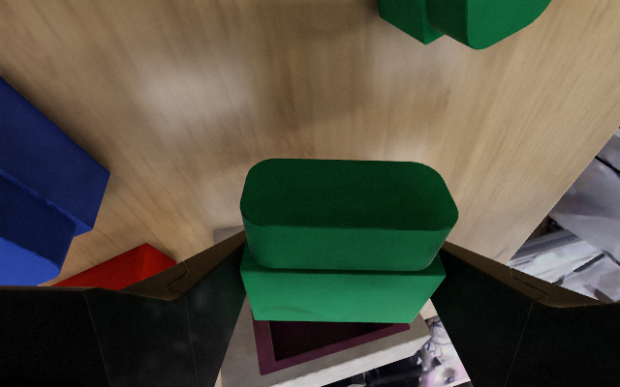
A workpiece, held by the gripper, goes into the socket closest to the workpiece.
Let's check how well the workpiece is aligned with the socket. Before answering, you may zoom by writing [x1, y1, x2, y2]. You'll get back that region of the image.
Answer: [200, 50, 520, 370]
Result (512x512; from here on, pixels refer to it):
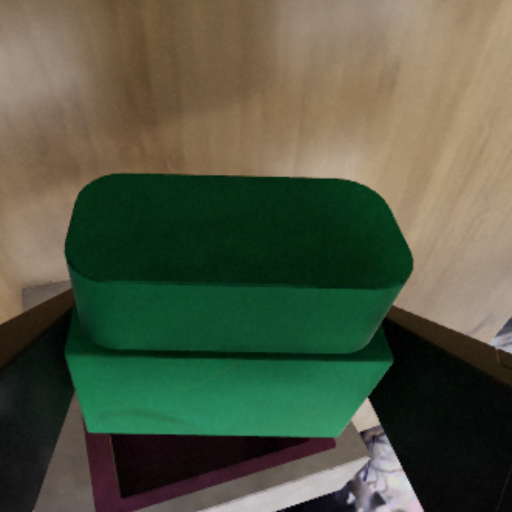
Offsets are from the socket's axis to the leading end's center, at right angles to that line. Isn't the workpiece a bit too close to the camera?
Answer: Yes
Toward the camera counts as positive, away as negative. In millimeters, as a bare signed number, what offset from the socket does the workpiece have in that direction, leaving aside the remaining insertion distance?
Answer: 7
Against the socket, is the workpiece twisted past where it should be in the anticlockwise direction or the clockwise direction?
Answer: clockwise
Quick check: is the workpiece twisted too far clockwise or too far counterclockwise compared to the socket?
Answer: clockwise
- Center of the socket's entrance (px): (203, 417)
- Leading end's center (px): (210, 376)
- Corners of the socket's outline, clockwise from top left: (102, 395), (269, 352), (311, 440), (120, 499)
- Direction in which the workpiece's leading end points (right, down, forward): [-0.02, 0.71, 0.71]
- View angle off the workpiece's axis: 27°
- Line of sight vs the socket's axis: 23°
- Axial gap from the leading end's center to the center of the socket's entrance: 45 mm
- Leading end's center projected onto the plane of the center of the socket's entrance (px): (200, 438)
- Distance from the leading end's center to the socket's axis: 7 mm
